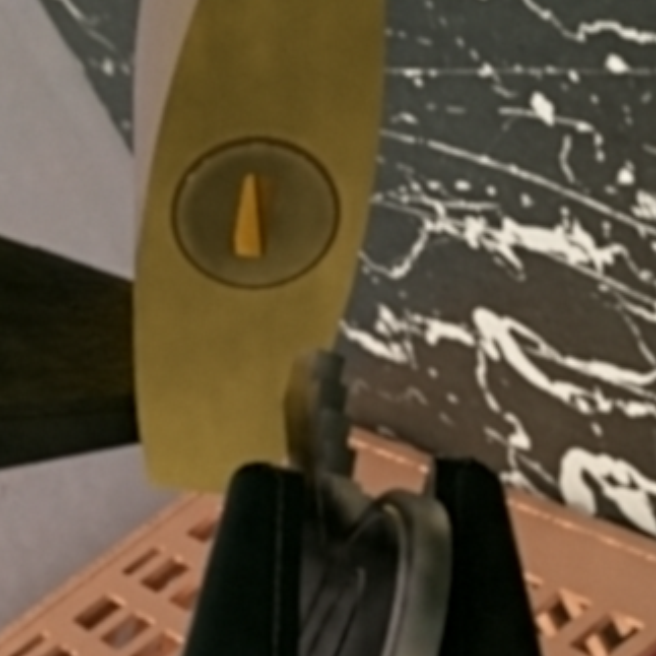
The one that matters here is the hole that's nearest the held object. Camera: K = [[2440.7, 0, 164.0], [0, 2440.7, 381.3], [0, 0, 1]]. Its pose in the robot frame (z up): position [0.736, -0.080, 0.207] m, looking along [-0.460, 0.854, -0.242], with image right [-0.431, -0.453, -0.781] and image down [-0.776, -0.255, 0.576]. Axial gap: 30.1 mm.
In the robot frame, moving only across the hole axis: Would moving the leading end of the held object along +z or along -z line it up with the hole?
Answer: +z

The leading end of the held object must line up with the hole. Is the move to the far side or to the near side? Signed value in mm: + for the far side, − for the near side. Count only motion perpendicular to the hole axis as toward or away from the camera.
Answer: 4.9

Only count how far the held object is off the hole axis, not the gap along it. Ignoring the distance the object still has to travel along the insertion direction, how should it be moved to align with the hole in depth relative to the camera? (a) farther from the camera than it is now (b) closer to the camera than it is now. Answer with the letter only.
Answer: a
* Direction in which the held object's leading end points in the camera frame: [0.00, -0.46, 0.89]

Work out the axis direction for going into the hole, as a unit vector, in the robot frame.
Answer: [0.00, 0.87, -0.49]
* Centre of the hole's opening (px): (255, 215)
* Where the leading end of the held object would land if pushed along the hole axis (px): (278, 148)

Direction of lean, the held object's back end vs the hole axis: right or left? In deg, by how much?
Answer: Left, 0.5°

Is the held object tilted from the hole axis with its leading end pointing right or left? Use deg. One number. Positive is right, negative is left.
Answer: 0.5
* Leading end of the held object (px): (306, 366)

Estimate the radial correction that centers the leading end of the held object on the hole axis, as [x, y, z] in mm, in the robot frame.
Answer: [-4.0, 1.7, 3.1]

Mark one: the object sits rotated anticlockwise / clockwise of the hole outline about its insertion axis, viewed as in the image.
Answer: clockwise
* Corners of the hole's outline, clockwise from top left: (245, 173), (279, 177), (265, 257), (232, 253)

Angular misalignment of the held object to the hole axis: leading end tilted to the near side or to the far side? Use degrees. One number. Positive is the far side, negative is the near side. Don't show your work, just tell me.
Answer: 2.8

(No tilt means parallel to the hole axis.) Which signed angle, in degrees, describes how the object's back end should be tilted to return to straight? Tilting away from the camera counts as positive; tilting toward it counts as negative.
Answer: +2.8°

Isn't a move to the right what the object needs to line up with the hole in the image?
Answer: No

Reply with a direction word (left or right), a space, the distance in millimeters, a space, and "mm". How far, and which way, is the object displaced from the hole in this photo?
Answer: right 2.1 mm
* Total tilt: 2.8°
